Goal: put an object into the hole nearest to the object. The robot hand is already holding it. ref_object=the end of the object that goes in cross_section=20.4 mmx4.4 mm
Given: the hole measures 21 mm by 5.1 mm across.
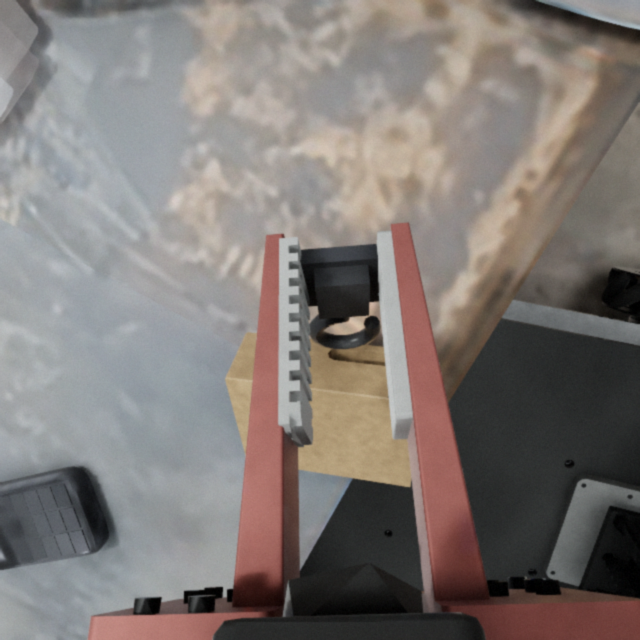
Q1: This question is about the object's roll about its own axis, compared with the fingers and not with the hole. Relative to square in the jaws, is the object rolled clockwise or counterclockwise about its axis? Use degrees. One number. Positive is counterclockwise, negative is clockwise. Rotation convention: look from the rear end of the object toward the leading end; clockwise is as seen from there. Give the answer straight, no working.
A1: 1
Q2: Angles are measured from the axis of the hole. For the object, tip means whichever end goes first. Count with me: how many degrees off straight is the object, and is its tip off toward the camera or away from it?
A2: 19 degrees, away from the camera.
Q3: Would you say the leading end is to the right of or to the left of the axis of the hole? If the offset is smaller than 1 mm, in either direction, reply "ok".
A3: Left
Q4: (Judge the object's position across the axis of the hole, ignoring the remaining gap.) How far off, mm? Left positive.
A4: 5.1 mm
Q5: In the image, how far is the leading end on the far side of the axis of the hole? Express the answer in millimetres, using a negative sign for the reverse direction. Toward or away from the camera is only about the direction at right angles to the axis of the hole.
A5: -0.2
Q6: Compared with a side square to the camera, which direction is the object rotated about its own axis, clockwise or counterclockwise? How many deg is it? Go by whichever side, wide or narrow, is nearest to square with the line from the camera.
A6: 1° counterclockwise
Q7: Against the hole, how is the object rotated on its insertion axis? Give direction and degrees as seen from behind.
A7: Anticlockwise 13°
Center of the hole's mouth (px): [362, 357]
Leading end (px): [345, 345]
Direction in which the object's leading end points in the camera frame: [0.07, 0.49, 0.87]
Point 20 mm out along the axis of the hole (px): [362, 306]
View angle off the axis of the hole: 44°
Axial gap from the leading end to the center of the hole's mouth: 5.2 mm
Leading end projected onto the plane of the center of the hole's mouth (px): [345, 357]
